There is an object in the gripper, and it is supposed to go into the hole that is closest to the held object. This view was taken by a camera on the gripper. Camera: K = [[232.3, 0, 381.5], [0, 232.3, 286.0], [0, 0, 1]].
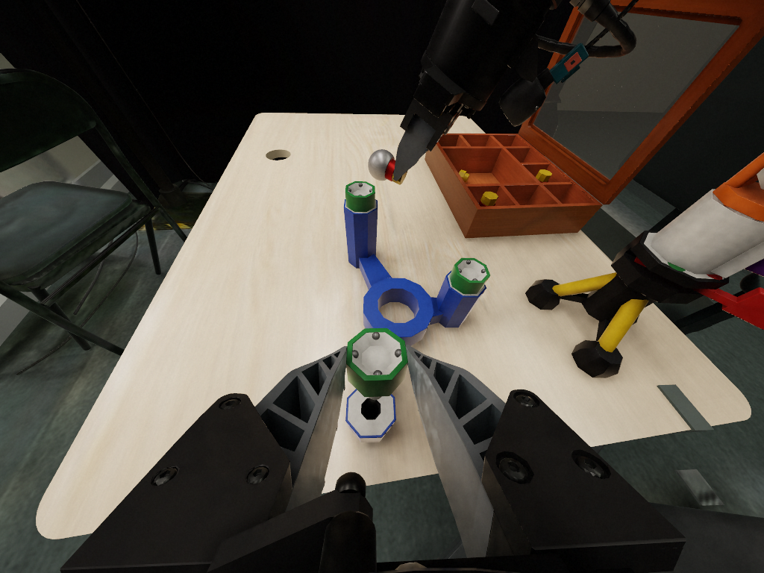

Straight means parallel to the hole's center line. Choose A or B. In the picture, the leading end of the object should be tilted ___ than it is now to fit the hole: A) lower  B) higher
B
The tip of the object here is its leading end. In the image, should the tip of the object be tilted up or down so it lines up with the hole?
up
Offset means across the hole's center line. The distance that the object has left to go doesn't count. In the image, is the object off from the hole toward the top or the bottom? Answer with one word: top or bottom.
top
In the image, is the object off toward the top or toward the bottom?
Top
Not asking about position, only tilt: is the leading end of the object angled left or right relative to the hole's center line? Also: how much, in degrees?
0 deg
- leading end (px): (374, 392)
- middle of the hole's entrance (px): (370, 408)
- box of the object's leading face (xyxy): [366, 384, 383, 400]
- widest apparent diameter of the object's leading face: 17 px
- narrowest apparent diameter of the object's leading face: 17 px
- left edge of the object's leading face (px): (366, 392)
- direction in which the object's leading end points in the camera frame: [-0.04, 0.75, 0.66]
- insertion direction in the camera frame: [-0.05, 0.61, 0.79]
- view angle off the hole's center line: 10 deg
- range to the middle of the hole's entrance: 19.2 cm
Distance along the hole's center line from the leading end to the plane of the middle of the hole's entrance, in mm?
Unclear from nearly end-on: roughly 16 to 36 mm. A side view would help.
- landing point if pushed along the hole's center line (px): (373, 403)
